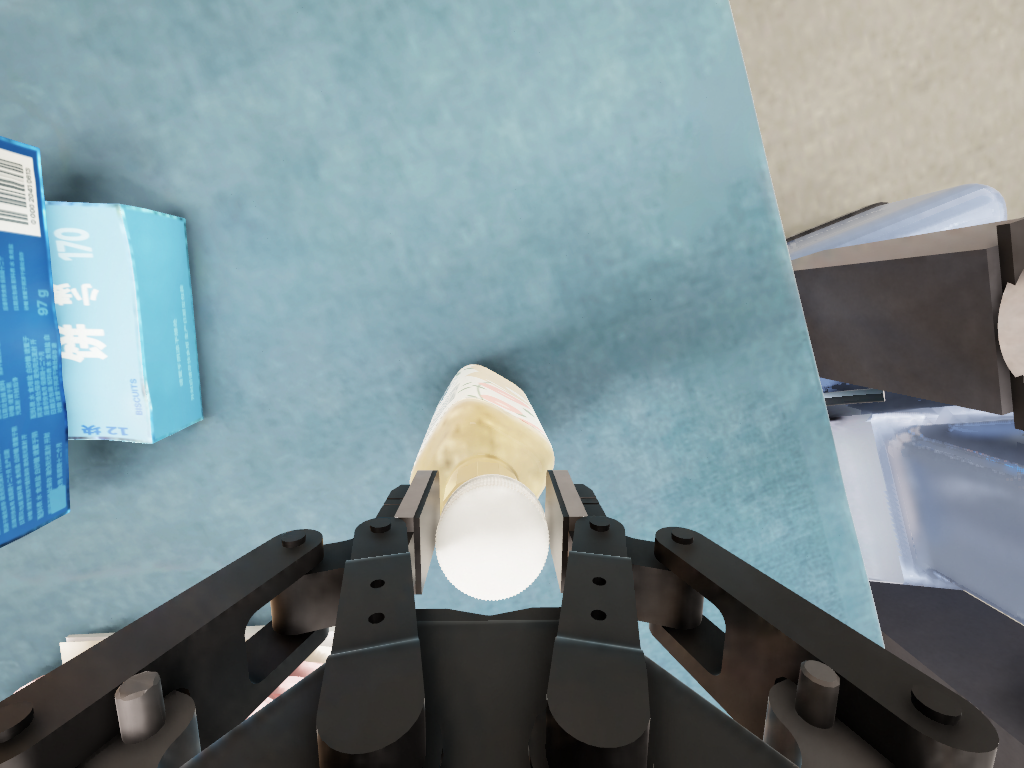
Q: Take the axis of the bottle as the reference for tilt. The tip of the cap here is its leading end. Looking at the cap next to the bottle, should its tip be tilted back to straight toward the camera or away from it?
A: Its tip should be tilted back toward the camera.

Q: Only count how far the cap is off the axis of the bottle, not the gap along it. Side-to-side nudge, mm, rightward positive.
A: -3 mm

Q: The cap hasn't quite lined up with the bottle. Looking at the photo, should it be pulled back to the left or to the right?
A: It should be pulled back to the left.

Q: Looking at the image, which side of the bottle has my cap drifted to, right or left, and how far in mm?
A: Right, 3 mm
